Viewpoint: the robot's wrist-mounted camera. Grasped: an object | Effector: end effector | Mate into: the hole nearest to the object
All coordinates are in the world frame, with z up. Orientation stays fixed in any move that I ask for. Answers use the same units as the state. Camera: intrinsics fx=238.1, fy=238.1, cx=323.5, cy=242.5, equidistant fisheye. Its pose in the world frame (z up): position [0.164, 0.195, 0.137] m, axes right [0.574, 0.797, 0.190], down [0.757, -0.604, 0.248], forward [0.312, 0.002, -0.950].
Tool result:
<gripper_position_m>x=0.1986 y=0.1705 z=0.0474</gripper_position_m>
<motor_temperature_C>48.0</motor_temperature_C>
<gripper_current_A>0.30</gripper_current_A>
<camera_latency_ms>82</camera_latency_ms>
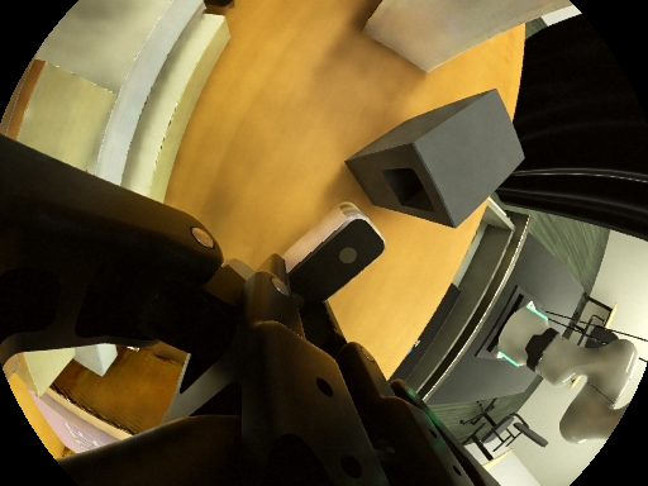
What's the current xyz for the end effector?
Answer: x=0.1986 y=0.1705 z=0.0474
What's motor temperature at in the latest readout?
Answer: 48.0 C
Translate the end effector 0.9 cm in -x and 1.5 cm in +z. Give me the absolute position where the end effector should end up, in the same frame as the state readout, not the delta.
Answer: x=0.1896 y=0.1705 z=0.0624
